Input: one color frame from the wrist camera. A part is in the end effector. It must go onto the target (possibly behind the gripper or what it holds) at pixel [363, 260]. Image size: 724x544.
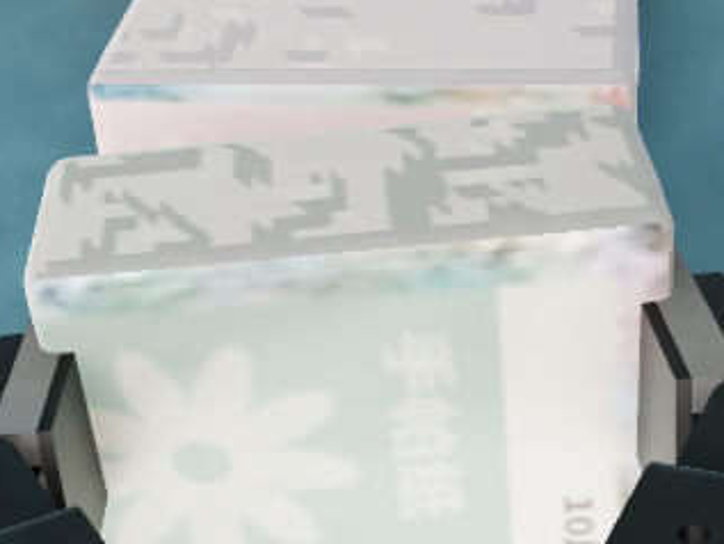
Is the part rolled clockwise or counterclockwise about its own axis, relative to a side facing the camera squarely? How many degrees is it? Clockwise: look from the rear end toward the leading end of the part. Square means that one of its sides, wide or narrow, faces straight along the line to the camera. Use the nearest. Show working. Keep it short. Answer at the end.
Across its leading end, its midline runs from (88, 319) to (629, 273)
Square to the camera, that would run from (87, 315) to (629, 277)
So it's rolled about 1° counterclockwise
So: Counterclockwise, 1 degree
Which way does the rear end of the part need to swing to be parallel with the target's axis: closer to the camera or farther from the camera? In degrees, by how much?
Farther, 3 degrees
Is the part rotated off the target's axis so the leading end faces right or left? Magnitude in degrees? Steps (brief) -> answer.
Leading end at (354, 296)
20 mm back along its center line: (361, 397)
If it were straight, that would be at (329, 398)
The difference has a component of 30.8 px right
At about 8.37 px/mm, that's 30.8 / 8.37 = 3.7 mm
Its rear end leans asin(3.7 / 20) = 11° that way, so its leading end points left
So: Left, 11 degrees
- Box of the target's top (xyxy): [83, 87, 637, 423]
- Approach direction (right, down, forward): [0.22, -0.59, 0.78]
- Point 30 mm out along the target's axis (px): (327, 410)
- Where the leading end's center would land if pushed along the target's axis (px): (363, 260)
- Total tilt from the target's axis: 11 degrees
